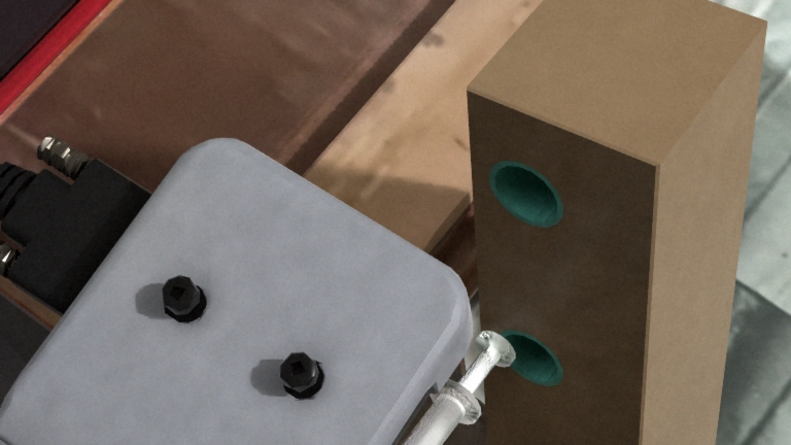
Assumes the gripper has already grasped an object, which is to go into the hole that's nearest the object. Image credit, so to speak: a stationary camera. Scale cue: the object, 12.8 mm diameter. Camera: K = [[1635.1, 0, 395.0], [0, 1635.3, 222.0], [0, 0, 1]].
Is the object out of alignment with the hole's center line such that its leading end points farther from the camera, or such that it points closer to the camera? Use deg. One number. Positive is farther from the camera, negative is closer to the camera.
1

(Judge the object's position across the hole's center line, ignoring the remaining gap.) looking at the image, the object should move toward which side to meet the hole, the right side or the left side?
the right side

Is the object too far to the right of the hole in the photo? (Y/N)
N

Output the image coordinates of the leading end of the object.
[497, 346]

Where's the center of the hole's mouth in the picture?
[529, 358]

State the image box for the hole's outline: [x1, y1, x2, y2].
[502, 334, 557, 381]

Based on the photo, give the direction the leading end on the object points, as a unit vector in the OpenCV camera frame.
[0.56, -0.64, 0.53]

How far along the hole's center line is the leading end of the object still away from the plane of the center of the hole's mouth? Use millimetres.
2 mm

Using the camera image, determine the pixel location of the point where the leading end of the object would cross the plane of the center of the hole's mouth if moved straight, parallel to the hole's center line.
[500, 342]

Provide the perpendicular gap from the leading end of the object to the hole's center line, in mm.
8 mm
